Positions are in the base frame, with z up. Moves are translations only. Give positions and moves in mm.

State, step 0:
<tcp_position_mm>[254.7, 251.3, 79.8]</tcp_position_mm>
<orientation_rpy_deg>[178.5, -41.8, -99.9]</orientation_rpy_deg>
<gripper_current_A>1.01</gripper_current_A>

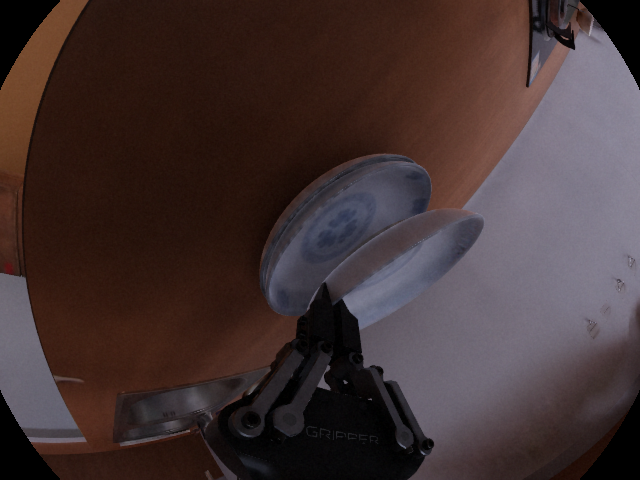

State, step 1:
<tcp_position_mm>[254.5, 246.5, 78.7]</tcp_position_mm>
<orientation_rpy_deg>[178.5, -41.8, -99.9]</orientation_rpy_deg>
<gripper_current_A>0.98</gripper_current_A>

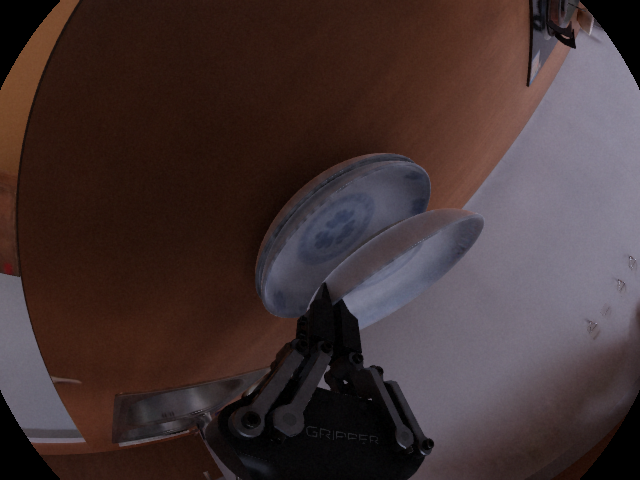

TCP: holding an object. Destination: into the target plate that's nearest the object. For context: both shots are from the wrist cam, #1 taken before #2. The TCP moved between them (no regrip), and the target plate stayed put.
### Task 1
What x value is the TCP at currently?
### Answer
254.5 mm
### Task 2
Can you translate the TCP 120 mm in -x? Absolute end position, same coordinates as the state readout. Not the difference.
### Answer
[134.5, 246.5, 78.7]
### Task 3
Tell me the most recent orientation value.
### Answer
[178.5, -41.8, -99.9]
